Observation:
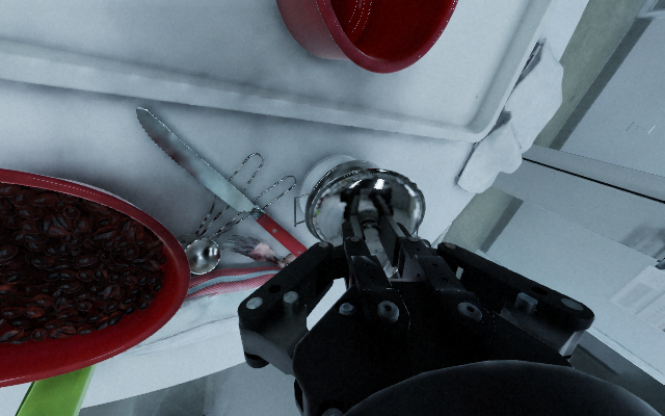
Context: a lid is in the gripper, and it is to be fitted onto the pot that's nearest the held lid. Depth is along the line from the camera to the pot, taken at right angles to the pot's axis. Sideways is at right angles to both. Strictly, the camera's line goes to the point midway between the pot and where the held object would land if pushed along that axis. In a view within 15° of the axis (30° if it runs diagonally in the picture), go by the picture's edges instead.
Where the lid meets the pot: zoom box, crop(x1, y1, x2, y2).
crop(230, 50, 490, 310)
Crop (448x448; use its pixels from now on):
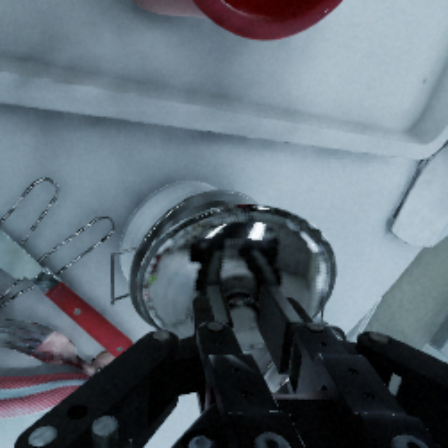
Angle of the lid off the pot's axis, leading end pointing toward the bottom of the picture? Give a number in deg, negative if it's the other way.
-24
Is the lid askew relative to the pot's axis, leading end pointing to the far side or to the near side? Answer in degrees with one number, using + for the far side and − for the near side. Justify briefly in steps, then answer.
Leading end at x=234, y=288
10 mm back along its center line: x=237, y=303
If it were straight, that would be at x=246, y=300
The difference has a component of 2.5 px to the near side
At about 1.32 px/mm, that's 2.5 / 1.32 = 1.9 mm
Its tail end leans asin(1.9 / 10) = 11° that way, so its leading end points to the far side
Answer: +11
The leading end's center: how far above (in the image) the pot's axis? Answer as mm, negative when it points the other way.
+3.0
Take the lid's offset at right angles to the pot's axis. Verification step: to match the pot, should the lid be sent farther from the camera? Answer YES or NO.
YES
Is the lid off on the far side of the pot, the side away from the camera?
No
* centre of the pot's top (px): x=205, y=268
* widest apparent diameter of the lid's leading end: 200 px
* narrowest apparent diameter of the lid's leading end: 145 px
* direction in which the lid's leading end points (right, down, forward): [-0.01, -0.65, 0.76]
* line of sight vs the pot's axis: 45°
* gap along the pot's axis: 45.8 mm
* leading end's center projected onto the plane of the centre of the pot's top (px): x=189, y=245
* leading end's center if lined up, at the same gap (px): x=250, y=312
